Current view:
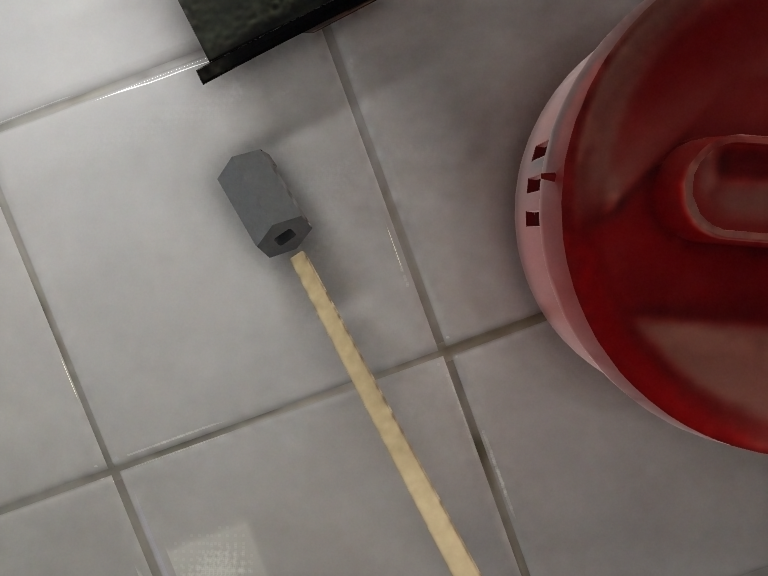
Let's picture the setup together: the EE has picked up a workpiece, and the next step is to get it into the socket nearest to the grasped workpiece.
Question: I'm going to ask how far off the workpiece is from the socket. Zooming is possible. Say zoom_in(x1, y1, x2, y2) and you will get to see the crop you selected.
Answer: zoom_in(240, 220, 380, 360)
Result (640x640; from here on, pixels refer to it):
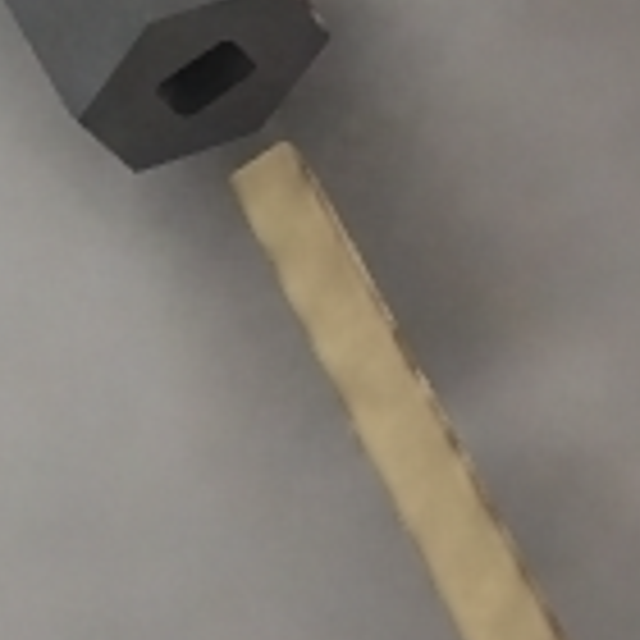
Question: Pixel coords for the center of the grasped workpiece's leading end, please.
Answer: (270, 176)
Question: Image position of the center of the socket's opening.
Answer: (206, 79)
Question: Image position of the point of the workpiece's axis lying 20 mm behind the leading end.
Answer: (389, 400)
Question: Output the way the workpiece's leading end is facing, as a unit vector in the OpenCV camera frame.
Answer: [-0.40, -0.65, 0.65]
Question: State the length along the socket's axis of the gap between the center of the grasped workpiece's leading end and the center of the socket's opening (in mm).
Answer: 7
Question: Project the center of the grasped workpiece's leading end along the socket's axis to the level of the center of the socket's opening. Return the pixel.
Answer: (219, 91)
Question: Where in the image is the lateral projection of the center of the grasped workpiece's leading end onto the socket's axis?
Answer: (257, 164)
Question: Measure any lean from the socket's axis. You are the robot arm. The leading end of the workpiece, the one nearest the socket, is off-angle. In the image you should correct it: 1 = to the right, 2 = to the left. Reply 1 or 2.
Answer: 2
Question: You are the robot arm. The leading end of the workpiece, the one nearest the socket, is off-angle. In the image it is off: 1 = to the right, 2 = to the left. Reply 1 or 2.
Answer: 1
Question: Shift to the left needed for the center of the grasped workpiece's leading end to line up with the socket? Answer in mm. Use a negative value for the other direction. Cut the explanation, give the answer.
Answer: 0
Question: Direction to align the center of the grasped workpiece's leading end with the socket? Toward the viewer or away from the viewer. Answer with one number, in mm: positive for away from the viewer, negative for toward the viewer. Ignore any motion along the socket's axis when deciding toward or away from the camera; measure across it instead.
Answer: -2
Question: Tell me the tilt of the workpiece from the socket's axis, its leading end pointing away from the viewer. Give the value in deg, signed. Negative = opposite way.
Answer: 15
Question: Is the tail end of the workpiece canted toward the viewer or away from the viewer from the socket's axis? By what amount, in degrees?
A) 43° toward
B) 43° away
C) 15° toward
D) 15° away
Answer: C
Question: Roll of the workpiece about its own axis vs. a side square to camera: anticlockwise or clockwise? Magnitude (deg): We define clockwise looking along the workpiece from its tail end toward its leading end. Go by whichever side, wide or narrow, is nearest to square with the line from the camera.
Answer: 9° anticlockwise
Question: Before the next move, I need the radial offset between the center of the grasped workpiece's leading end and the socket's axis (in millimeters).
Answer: 2
